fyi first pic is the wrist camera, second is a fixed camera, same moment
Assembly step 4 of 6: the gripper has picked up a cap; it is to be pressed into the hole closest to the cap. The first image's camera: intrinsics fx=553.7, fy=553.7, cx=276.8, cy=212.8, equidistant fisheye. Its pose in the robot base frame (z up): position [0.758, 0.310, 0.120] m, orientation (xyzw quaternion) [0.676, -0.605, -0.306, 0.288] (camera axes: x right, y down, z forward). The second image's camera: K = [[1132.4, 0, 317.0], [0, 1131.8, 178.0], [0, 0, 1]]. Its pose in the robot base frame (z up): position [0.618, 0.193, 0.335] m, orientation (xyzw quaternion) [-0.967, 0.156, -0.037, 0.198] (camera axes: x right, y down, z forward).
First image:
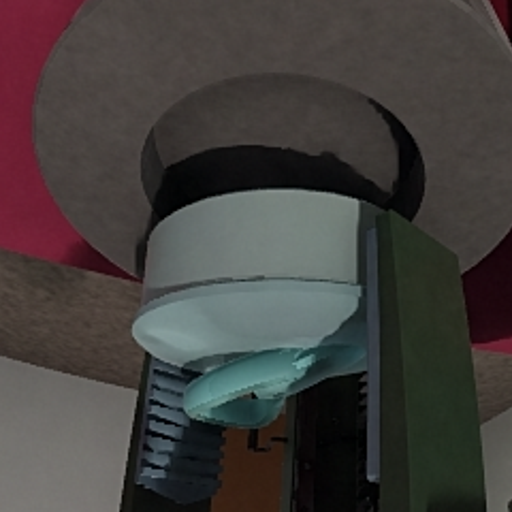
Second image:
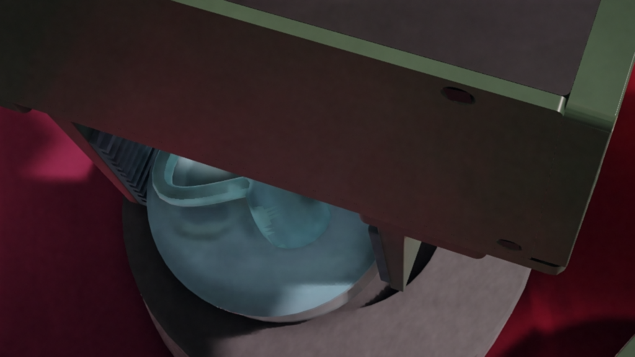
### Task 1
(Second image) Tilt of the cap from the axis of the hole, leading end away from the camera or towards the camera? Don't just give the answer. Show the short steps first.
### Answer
Leading end at (285, 208)
20 mm back along its center line: (272, 190)
If it were straight, that would be at (284, 180)
The difference has a component of 9.5 px towards the camera
At about 3.51 px/mm, that's 9.5 / 3.51 = 2.7 mm
Its rear end leans asin(2.7 / 20) = 8° that way, so its leading end points away from the camera
Answer: Away
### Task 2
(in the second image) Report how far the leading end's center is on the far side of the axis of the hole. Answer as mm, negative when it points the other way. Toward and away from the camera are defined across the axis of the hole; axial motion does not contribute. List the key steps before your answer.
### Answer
The second image: leading end at (285, 208), hole at (330, 200)
The first image: leading end at (280, 255), hole at (281, 191)
Let g be the gap along the axis, d the offset away from the second image's camera, and s the offset to the right in the second image
s ≈ -12.8 mm
In the second image it looks -3.1 mm out along the axis: 0.38 g + 0.93 d + 0.05 s = -3.1
In the first image it looks 15.4 mm out along the axis: 0.74 g - 0.24 d - 0.63 s = 15.4
Solving: g = 8.0 mm, d = -5.9 mm
Answer: -5.9
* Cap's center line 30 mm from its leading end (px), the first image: (280, 377)
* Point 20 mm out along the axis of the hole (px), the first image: (275, 261)
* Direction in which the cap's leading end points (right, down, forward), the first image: [0.00, -0.87, 0.48]
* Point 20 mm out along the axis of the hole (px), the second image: (332, 172)
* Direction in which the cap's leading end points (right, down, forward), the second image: [0.15, 0.26, 0.95]
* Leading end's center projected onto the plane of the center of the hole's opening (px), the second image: (286, 219)
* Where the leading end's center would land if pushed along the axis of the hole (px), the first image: (282, 229)
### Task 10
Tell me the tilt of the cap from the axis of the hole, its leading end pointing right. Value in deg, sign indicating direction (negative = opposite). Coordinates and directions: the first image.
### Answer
-4
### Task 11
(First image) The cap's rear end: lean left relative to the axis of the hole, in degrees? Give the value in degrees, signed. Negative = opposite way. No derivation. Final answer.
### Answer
-4
